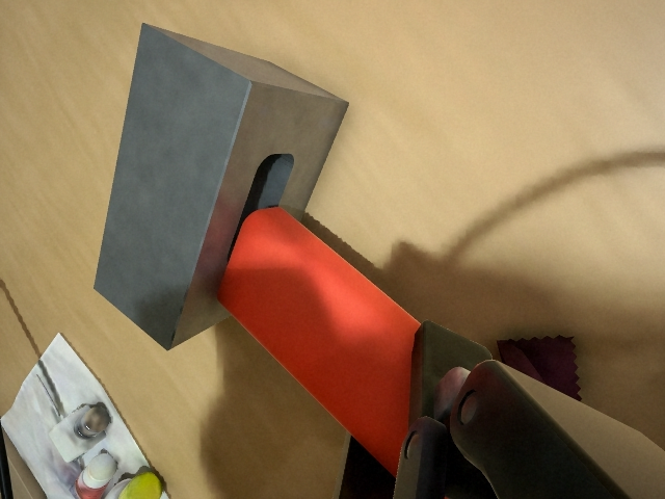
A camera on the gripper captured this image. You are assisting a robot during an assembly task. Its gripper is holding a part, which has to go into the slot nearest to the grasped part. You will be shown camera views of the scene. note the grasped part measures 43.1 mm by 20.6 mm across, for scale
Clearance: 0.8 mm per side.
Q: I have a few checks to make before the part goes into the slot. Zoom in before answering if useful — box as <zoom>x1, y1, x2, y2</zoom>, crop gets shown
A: <zoom>110, 60, 490, 440</zoom>
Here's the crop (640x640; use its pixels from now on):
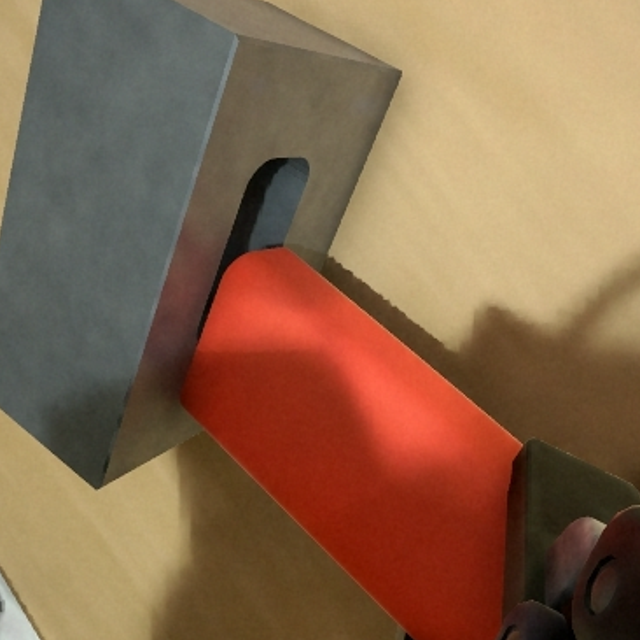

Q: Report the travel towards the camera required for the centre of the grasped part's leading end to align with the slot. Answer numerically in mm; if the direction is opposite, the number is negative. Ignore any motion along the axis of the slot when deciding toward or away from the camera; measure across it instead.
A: +7.7

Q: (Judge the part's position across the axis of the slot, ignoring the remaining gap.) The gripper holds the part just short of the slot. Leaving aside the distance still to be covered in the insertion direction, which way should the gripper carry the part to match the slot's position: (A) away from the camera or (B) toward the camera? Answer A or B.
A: B

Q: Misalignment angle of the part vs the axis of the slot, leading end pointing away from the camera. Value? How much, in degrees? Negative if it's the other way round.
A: +6

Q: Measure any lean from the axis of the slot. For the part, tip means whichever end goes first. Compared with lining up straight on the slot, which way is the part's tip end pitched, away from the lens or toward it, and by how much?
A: Away from the lens, 6°

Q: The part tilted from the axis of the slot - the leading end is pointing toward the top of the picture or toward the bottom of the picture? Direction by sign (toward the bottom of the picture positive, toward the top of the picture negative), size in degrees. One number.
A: -6

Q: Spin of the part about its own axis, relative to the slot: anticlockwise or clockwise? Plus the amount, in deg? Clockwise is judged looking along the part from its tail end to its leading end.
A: Anticlockwise, 3°

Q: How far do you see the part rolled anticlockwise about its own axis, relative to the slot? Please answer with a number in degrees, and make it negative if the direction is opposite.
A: +3

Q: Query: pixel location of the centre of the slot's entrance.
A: [253, 253]

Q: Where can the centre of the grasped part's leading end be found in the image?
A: [234, 329]

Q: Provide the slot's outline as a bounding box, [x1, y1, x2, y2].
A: [196, 157, 309, 344]

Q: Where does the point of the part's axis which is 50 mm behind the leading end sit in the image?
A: [398, 480]

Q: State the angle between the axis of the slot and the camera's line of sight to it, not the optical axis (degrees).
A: 63°

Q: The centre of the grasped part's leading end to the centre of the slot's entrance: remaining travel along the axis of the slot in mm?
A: 2.8 mm

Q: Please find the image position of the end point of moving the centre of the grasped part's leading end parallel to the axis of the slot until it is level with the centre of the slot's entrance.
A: [225, 322]

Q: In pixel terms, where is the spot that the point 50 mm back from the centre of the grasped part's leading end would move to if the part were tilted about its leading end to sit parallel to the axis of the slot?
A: [419, 458]

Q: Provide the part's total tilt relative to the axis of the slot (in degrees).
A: 9°
